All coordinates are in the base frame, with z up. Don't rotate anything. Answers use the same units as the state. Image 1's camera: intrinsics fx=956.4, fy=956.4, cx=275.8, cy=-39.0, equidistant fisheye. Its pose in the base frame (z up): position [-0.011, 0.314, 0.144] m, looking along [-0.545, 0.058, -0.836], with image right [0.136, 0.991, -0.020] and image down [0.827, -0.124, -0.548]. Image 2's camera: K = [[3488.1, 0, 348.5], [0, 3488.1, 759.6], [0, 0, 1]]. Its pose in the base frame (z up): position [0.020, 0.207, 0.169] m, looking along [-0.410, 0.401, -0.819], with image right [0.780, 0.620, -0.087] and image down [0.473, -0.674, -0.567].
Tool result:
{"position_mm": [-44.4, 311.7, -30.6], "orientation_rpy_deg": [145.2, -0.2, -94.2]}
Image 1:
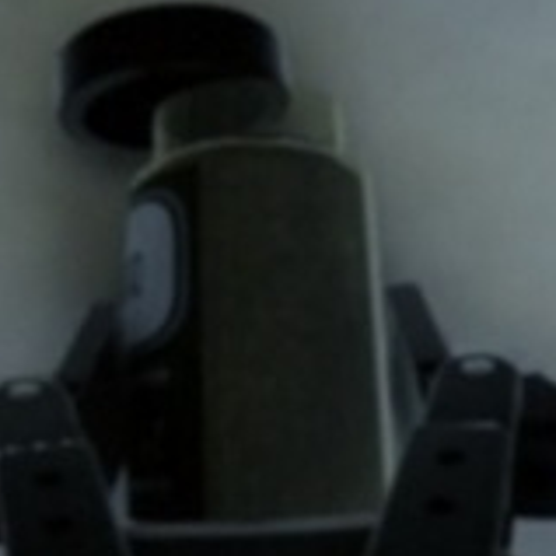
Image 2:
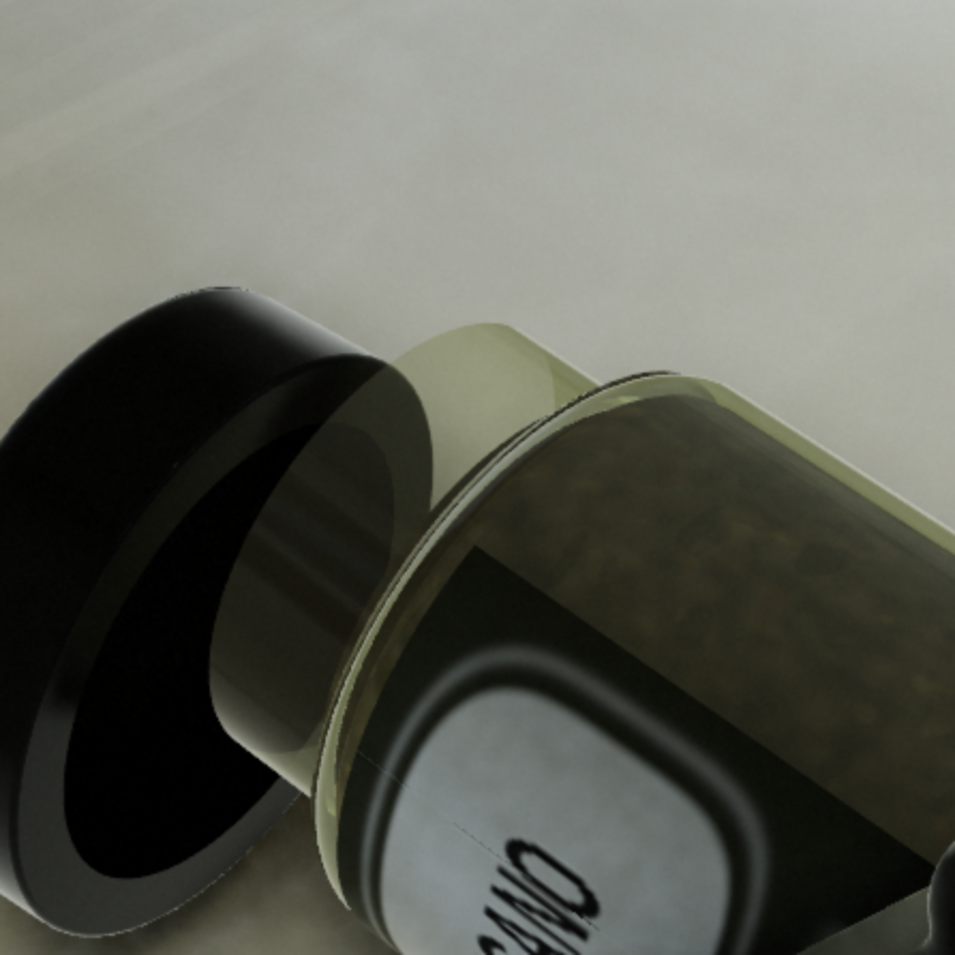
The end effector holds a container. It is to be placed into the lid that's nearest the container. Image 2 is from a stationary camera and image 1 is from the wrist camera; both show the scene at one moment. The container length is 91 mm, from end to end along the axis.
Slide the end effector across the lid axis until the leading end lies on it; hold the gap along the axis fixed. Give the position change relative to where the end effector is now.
[0.0, -13.7, 0.3]

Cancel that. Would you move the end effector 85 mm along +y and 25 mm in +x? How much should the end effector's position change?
[25.0, 85.0, 0.0]
